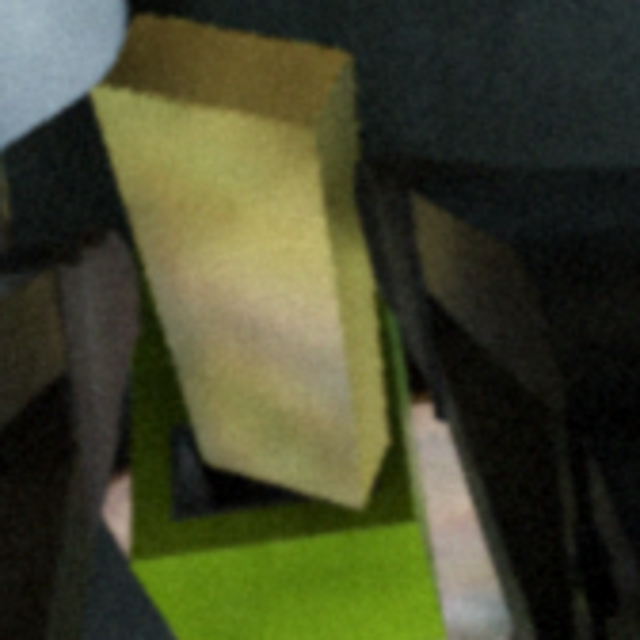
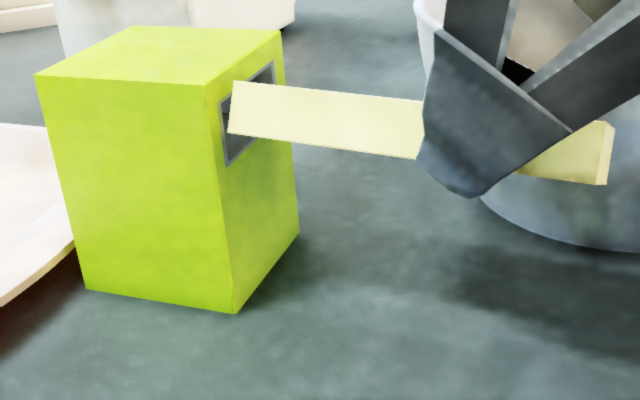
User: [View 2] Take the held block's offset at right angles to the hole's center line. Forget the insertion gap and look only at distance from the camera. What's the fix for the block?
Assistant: Move it away from the camera.
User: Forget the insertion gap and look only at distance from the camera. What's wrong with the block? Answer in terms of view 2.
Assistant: Too close to the camera.
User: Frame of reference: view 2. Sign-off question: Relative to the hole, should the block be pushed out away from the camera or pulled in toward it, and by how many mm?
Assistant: Out away from the camera, 5 mm
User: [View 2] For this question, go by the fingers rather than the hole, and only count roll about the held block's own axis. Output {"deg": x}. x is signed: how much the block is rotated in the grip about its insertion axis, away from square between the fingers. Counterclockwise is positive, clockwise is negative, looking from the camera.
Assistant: {"deg": -27.5}
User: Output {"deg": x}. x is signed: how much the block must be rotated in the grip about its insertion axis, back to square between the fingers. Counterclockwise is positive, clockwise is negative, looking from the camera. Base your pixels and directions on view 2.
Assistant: {"deg": 27.5}
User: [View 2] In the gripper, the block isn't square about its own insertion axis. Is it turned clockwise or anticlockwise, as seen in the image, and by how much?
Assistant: clockwise, 27.5°
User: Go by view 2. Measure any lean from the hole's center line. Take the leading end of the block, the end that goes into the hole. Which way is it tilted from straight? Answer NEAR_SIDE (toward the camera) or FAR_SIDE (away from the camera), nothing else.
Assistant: FAR_SIDE
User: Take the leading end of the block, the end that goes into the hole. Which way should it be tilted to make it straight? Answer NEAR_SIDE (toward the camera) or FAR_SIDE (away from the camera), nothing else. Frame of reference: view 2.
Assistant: NEAR_SIDE
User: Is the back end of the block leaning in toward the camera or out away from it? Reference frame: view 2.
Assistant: toward
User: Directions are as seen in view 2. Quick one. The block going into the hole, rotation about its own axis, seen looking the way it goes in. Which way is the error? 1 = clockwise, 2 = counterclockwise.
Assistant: 1
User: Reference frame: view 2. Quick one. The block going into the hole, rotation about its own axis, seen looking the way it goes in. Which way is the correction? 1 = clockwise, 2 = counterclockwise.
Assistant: 2
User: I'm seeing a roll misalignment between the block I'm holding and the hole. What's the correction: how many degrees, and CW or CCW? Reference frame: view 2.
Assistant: 25.2° CCW
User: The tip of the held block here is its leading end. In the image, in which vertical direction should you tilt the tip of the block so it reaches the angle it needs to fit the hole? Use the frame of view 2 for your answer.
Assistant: Down
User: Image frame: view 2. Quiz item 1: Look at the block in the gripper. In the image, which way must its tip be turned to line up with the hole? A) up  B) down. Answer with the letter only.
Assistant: B
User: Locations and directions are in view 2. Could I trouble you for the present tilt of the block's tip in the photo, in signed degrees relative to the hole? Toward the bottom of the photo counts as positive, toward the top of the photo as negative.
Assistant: -2.7°
